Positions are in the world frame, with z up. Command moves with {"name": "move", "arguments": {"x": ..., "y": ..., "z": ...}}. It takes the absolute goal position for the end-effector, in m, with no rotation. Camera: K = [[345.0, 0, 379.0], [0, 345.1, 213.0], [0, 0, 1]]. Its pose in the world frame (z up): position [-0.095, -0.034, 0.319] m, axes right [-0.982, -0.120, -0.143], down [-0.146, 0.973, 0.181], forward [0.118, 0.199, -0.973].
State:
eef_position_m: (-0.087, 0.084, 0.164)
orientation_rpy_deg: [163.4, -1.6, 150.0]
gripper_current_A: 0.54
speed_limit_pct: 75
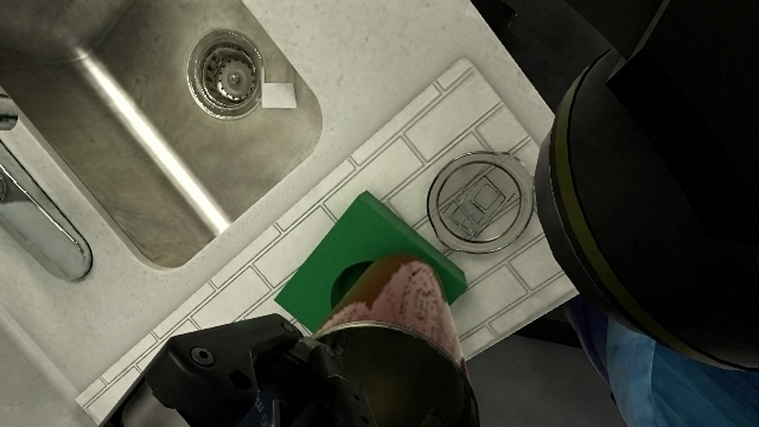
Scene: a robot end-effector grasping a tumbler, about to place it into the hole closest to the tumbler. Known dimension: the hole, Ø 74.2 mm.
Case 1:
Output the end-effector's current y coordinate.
0.084 m
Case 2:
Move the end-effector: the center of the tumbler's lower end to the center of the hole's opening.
{"name": "move", "arguments": {"x": -0.063, "y": 0.100, "z": 0.156}}
